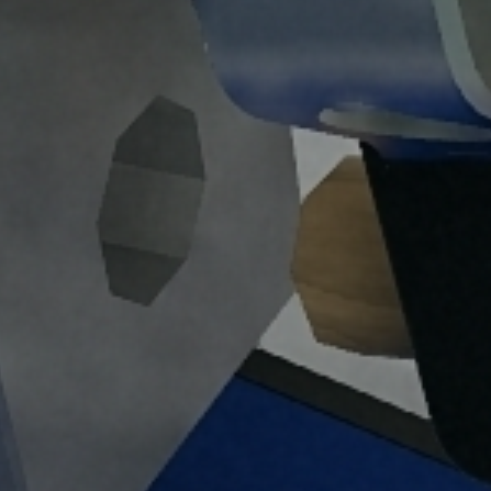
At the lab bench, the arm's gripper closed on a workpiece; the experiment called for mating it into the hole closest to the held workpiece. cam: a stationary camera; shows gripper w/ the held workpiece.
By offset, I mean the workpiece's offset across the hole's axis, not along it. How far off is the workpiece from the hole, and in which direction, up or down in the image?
0.9 mm down

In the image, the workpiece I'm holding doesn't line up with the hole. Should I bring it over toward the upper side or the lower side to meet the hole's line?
upper

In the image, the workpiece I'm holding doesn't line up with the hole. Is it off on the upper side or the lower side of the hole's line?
lower

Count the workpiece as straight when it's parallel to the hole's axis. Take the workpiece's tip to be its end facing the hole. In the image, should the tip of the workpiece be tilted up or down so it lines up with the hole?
up

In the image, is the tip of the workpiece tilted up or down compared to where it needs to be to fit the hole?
down

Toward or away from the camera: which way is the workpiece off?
Away from the camera

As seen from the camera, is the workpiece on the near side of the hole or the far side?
far

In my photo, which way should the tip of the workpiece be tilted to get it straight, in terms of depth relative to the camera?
Toward the camera

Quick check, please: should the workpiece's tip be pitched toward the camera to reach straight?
Yes

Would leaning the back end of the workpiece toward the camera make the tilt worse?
Yes
